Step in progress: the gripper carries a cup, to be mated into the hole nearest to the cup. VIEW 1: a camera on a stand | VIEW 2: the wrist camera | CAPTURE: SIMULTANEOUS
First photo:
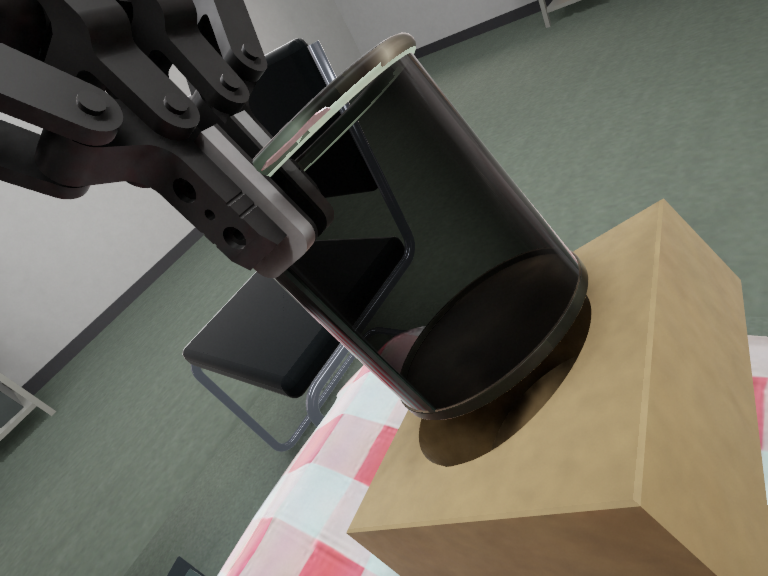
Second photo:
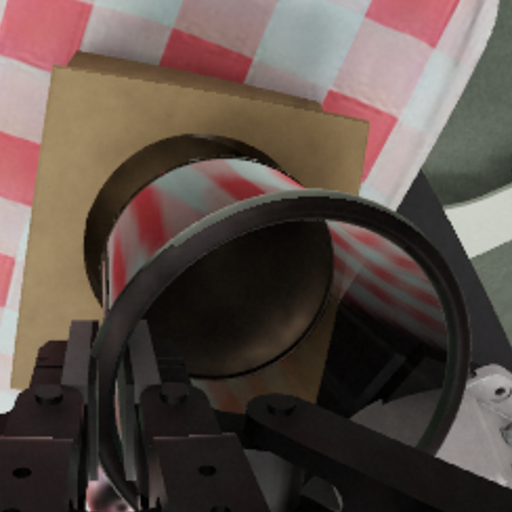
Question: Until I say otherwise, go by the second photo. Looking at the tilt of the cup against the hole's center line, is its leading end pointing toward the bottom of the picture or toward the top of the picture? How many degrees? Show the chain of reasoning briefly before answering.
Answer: Leading end at (220, 271)
50 mm back along its center line: (251, 323)
If it were straight, that would be at (255, 304)
The difference has a component of 19.5 px toward the bottom of the picture
At about 3.44 px/mm, that's 19.5 / 3.44 = 5.7 mm
Its rear end leans asin(5.7 / 50) = 7° that way, so its leading end points toward the top of the picture
Final answer: Up, 7 deg

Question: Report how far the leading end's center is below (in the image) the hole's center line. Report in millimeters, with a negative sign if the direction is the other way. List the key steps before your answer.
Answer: Leading end at (220, 271), hole at (200, 248)
Gap along the axis ≈ 12.7 mm
Pushed straight in, it lands at (213, 265)
Its miss has a component of 17.0 px toward the bottom of the picture
Scale that way ≈ 2.64 px/mm
Offset = 17.0 / 2.64 = 6.4 mm
Final answer: 6.4
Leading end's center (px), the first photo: (486, 330)
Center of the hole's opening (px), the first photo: (495, 368)
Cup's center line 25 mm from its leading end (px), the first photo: (444, 284)
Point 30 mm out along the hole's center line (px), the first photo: (439, 317)
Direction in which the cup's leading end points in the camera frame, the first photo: [0.67, 0.71, 0.22]
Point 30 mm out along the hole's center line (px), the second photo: (215, 262)
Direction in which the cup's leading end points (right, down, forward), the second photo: [-0.02, -0.26, 0.97]
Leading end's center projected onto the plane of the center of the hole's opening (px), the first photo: (509, 352)
